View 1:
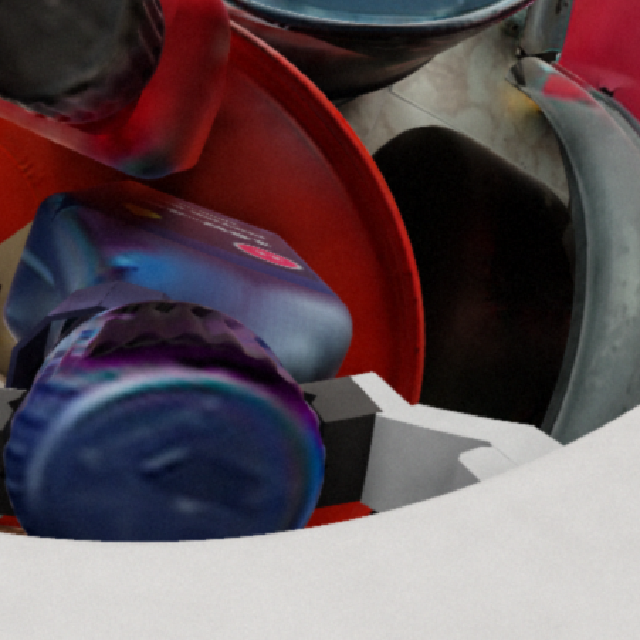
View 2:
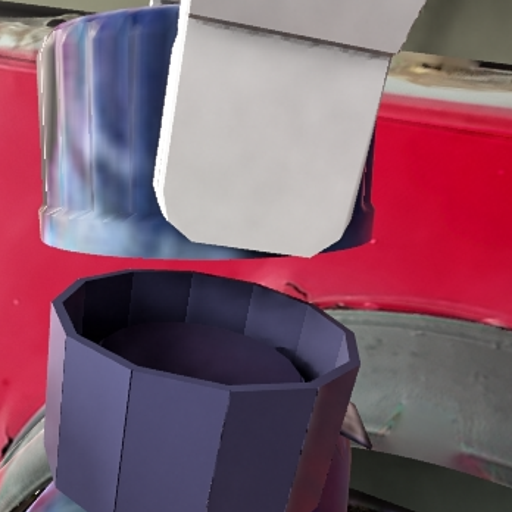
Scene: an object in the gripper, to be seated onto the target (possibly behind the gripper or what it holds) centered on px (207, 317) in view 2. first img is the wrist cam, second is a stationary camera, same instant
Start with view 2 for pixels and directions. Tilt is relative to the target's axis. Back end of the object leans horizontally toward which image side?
Left
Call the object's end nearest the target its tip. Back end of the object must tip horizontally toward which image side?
Right
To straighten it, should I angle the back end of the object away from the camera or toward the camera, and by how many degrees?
Toward the camera, 6 degrees
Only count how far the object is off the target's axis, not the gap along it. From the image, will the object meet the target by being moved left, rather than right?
No
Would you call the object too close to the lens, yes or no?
No
